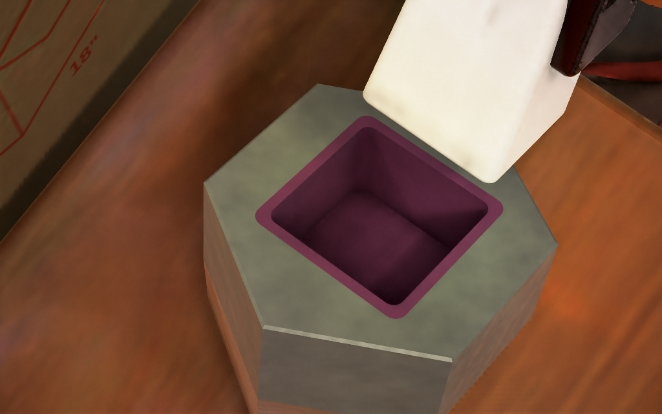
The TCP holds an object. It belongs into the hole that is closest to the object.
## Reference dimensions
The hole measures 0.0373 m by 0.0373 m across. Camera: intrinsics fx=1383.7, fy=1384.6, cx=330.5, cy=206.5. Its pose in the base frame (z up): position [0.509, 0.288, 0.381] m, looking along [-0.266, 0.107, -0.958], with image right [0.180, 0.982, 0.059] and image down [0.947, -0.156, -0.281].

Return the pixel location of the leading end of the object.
[464, 105]
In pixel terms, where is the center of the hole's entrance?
[380, 211]
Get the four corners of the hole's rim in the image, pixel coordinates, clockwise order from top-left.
[265, 216], [367, 123], [492, 207], [395, 309]
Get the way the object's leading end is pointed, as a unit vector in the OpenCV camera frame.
[-0.24, 0.65, 0.72]
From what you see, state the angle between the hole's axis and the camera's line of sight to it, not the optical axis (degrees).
36.7°
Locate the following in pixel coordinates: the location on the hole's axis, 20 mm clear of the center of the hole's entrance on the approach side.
[390, 157]
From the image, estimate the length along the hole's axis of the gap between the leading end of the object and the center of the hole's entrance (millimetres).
26.0 mm
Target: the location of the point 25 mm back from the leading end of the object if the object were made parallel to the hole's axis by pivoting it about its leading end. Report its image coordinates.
[482, 26]
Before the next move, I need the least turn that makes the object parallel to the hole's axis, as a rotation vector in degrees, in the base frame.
[10, 4, 3]
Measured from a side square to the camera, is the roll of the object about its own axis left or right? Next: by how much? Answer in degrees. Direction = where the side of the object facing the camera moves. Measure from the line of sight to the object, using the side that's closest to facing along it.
left, 16.3°
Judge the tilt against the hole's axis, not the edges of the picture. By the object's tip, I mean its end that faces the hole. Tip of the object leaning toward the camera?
Yes
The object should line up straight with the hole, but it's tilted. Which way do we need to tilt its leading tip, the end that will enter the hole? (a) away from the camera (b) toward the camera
a
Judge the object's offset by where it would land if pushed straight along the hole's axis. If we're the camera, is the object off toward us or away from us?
away from us
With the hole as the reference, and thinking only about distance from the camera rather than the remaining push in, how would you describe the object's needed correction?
Closer to the camera
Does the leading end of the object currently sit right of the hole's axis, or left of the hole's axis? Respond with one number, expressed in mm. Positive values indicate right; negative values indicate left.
13.5
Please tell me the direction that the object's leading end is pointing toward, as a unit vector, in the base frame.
[0.38, -0.26, -0.89]
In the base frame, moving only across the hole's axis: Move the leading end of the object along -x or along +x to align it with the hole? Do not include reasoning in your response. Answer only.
+x
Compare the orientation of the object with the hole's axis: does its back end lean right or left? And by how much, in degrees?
right, 8.3°
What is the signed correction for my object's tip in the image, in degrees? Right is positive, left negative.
8.3°
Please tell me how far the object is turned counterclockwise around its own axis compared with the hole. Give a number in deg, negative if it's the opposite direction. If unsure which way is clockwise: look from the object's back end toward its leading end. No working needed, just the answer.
2.4
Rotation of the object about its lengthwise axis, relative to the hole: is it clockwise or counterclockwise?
counterclockwise
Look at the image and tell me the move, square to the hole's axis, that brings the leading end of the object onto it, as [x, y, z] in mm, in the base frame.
[6.6, -17.6, 3.8]
